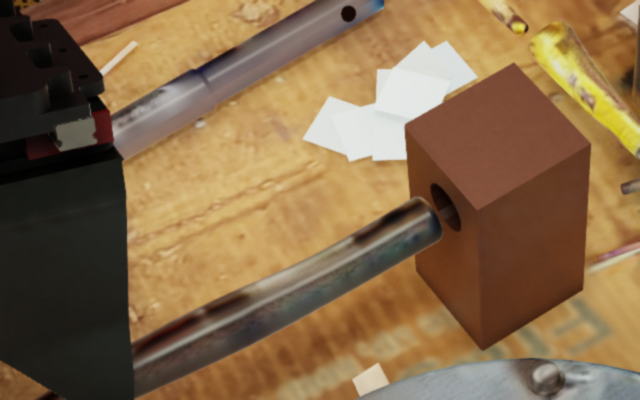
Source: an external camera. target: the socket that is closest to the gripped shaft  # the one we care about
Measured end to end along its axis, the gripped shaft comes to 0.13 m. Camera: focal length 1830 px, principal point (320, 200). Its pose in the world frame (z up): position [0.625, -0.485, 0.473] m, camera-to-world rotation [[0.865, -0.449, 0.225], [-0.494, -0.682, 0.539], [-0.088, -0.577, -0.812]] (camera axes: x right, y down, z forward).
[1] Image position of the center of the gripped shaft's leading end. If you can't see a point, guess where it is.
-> (435, 215)

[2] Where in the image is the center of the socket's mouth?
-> (445, 207)

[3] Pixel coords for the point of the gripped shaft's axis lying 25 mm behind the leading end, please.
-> (356, 255)

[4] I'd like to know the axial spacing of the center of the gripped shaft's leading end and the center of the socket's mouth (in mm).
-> 4

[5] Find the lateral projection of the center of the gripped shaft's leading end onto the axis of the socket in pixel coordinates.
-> (434, 214)

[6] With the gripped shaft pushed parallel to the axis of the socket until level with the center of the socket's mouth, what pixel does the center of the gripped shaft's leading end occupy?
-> (445, 208)

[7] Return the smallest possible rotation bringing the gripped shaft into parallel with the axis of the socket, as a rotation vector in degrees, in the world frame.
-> [0, 1, 4]

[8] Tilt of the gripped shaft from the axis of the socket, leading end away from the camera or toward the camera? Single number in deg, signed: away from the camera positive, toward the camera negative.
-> -3

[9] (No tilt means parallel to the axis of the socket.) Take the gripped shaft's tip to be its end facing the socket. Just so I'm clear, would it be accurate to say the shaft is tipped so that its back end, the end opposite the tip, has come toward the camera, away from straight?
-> No

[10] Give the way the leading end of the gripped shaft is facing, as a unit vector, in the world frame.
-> [1.00, -0.02, 0.01]

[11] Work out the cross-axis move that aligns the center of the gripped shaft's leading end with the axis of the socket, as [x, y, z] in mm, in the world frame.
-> [0.0, 0.1, 0.4]

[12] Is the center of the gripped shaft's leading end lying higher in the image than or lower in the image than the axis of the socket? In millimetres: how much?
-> 0 mm
